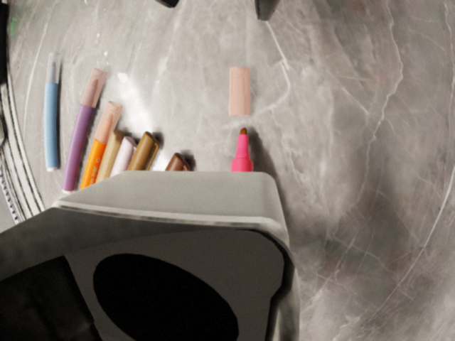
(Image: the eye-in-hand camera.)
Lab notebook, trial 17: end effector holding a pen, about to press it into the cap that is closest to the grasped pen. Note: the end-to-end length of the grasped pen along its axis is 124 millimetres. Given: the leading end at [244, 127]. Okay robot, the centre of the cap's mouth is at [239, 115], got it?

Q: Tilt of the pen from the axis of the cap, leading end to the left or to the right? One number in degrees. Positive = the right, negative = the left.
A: 2

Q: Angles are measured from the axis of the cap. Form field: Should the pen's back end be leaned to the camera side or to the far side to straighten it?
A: The back end should be leaned 28° to the far side.

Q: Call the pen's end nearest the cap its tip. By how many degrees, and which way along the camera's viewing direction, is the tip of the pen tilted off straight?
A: 28° away from the camera
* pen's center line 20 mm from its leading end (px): [243, 152]
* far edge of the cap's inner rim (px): [239, 115]
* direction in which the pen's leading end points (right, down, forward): [0.06, -0.96, 0.28]
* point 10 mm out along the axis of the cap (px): [239, 129]
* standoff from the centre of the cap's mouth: 8.6 mm
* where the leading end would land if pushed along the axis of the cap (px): [244, 115]
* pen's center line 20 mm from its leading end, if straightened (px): [243, 154]
